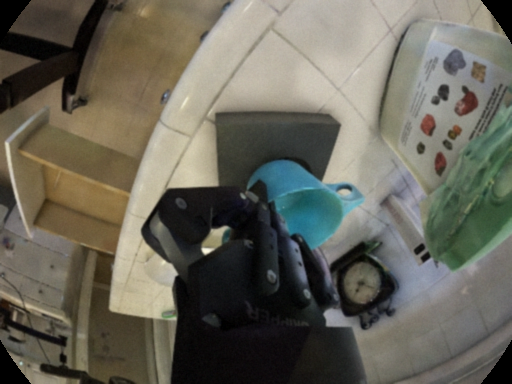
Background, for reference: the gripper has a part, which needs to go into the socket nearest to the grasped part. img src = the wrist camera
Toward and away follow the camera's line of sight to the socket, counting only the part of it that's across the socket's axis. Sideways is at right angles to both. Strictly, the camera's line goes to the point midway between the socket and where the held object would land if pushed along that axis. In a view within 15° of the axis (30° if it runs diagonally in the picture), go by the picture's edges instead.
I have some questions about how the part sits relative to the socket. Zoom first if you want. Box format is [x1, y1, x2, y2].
[170, 90, 340, 260]
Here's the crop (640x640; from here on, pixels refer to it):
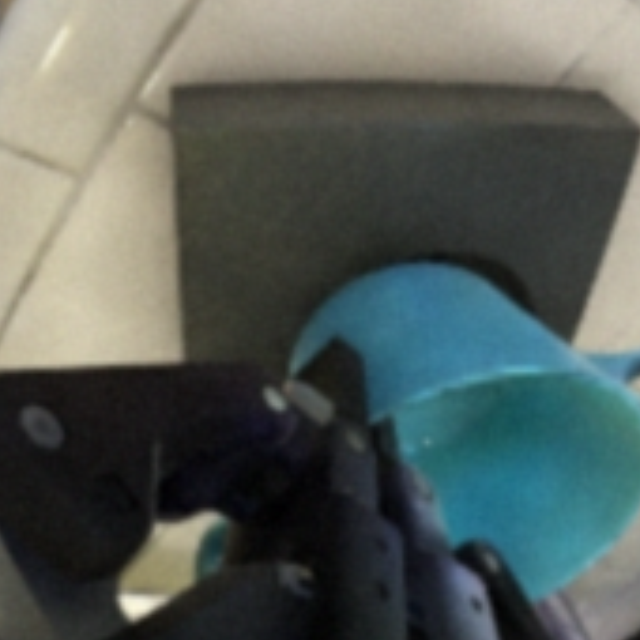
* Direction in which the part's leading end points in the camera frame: [-0.19, -0.65, 0.73]
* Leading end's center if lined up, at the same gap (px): (440,381)

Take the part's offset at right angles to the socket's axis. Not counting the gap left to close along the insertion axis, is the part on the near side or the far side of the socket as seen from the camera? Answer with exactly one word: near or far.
near

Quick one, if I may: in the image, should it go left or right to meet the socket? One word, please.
right

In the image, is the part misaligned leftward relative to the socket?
Yes

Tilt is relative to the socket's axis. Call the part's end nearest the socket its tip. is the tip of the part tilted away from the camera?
yes

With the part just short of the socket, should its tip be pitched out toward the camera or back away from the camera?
Out toward the camera
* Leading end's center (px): (402,356)

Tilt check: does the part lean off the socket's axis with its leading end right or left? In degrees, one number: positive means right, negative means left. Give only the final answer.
0
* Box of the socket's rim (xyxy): [309, 251, 535, 432]
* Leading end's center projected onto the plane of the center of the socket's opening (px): (389,325)
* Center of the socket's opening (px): (426,350)
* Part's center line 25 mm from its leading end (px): (426,413)
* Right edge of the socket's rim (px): (534,302)
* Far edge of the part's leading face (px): (434,424)
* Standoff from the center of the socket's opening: 1.4 cm
